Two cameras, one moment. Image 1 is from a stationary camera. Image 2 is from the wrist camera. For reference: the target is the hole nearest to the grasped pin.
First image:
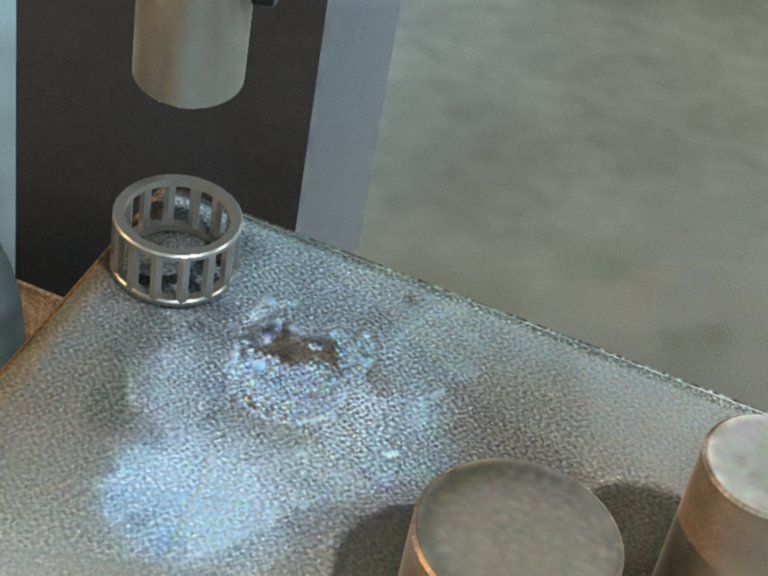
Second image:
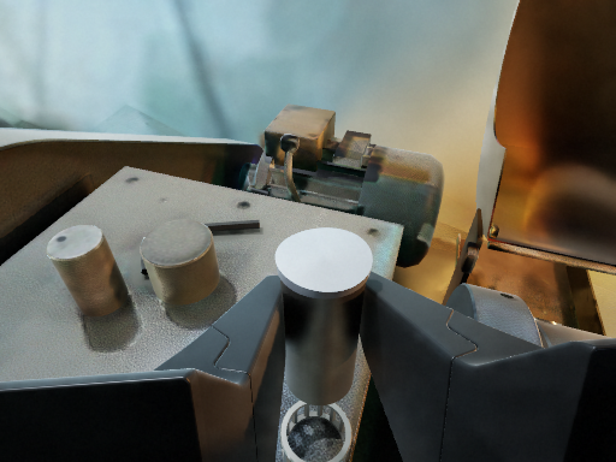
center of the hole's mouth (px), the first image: [178, 213]
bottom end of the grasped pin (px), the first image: [188, 74]
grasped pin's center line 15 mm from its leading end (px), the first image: [194, 6]
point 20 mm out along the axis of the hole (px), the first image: [185, 129]
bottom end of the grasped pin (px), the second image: [319, 374]
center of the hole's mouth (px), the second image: [315, 431]
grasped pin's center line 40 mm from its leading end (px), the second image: [323, 274]
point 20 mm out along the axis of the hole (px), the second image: [317, 403]
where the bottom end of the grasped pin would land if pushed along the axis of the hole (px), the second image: [315, 424]
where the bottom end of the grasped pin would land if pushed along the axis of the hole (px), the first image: [176, 221]

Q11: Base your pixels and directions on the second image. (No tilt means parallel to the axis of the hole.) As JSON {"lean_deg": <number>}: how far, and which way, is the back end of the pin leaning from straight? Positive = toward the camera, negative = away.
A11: {"lean_deg": -4}

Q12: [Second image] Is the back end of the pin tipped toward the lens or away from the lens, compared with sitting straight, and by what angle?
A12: Away from the lens, 4°

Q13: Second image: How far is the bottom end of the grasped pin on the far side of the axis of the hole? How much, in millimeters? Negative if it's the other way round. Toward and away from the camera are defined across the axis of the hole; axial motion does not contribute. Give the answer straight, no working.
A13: +2.2

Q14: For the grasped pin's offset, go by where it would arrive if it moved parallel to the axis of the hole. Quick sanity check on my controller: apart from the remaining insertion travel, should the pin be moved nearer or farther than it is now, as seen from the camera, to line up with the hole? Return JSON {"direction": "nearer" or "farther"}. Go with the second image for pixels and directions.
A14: {"direction": "nearer"}

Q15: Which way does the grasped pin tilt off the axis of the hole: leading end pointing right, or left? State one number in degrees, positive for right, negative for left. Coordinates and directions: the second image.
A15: +1

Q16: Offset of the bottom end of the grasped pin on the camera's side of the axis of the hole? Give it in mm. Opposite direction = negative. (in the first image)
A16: +2.2

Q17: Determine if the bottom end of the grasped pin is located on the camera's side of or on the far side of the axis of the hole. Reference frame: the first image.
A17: camera's side

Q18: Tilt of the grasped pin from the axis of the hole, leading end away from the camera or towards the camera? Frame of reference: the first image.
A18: away
